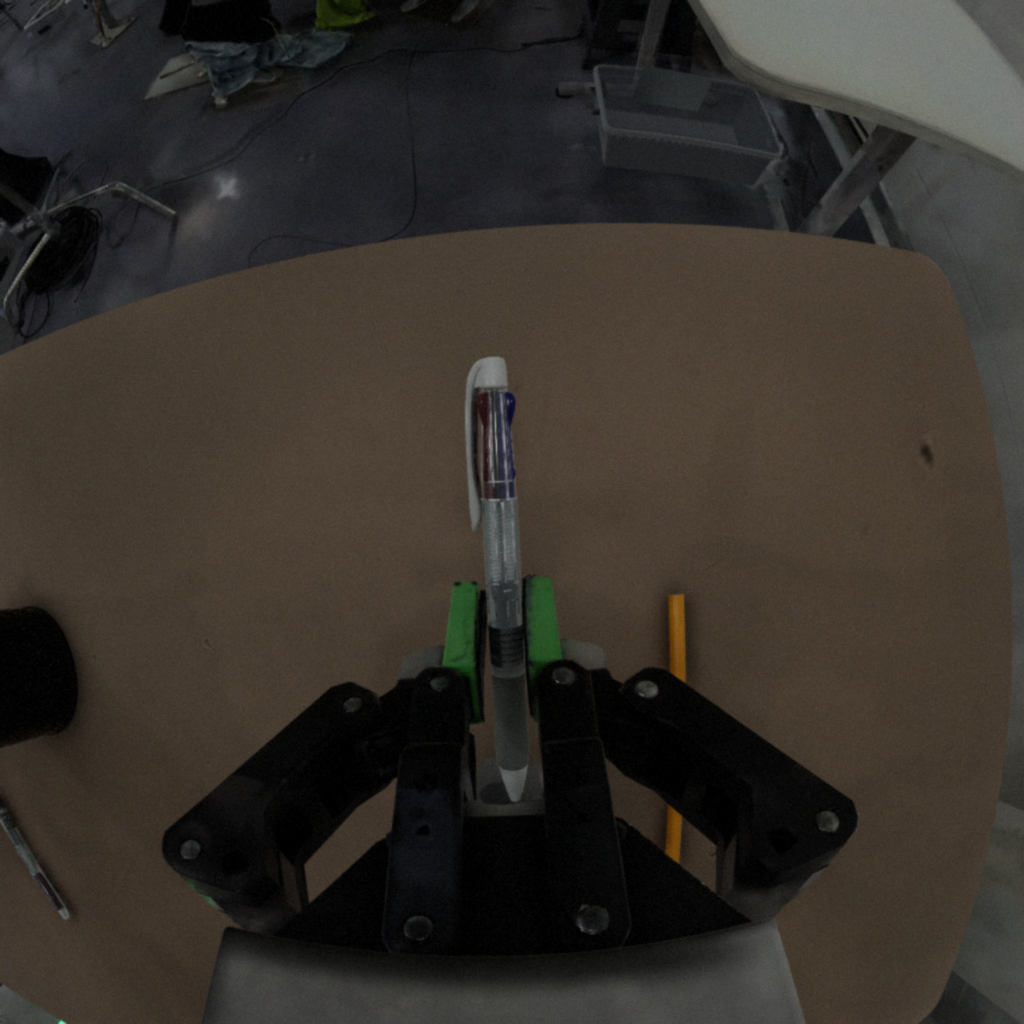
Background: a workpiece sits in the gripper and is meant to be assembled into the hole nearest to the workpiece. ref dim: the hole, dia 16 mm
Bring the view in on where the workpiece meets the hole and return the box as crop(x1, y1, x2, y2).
crop(440, 690, 600, 850)
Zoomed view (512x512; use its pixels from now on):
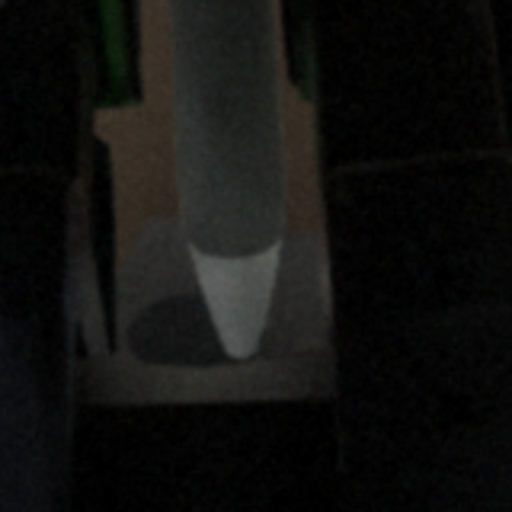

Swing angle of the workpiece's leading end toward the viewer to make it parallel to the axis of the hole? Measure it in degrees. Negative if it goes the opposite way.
1.4

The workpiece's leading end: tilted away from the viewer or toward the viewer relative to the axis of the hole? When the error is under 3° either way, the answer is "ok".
ok

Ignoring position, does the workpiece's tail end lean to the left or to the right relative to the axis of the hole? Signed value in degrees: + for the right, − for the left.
0.4

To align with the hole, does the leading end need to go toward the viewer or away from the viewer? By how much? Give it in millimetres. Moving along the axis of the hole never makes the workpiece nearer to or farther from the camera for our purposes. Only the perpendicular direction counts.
Away, 4 mm

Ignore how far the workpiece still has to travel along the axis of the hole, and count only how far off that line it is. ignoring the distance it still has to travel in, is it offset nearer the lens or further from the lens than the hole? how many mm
nearer the lens, 4 mm

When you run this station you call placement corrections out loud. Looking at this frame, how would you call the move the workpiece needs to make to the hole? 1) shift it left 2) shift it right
1
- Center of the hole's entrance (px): (198, 332)
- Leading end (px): (241, 350)
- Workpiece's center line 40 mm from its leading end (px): (223, 34)
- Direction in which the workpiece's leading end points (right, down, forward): [0.05, 0.99, 0.12]

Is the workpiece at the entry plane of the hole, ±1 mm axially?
Yes
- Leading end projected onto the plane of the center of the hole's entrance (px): (241, 352)
